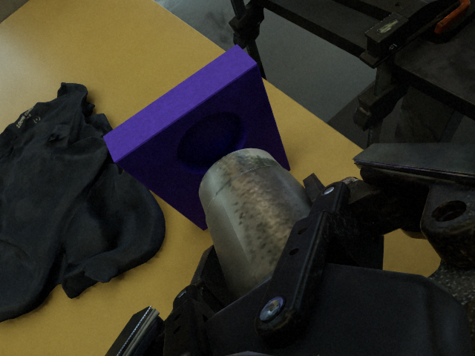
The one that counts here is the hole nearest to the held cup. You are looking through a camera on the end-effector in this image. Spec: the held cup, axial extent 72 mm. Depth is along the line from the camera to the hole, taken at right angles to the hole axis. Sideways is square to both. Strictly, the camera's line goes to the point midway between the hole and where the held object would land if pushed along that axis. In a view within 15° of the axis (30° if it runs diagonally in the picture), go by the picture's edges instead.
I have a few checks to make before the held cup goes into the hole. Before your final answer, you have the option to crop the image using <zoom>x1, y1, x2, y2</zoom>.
<zoom>120, 0, 380, 260</zoom>
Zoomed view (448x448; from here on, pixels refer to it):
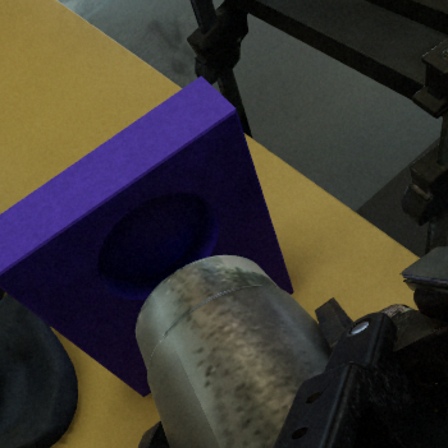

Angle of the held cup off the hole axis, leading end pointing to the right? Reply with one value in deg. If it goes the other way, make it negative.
3

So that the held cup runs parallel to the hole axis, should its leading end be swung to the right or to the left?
Left

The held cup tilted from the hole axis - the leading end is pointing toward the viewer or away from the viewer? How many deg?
Away, 4°

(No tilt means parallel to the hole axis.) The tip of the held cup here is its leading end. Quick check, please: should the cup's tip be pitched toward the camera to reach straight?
Yes

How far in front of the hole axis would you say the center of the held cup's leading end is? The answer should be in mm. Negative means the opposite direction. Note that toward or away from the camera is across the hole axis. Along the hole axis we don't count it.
5.9

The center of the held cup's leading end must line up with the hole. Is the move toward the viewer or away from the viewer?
Away

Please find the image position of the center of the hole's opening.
(161, 250)

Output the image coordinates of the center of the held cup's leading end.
(200, 308)

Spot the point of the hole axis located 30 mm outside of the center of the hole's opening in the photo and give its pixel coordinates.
(199, 304)

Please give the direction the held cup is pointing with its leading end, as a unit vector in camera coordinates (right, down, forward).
[-0.43, -0.69, 0.58]

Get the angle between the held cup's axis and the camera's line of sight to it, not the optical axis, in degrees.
54°

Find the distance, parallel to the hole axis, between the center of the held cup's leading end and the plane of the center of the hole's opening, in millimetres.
35.3 mm

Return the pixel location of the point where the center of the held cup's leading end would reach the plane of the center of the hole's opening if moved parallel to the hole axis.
(154, 242)

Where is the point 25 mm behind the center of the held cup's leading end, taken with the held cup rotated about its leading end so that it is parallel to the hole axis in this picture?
(240, 363)

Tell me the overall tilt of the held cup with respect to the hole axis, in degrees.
5°
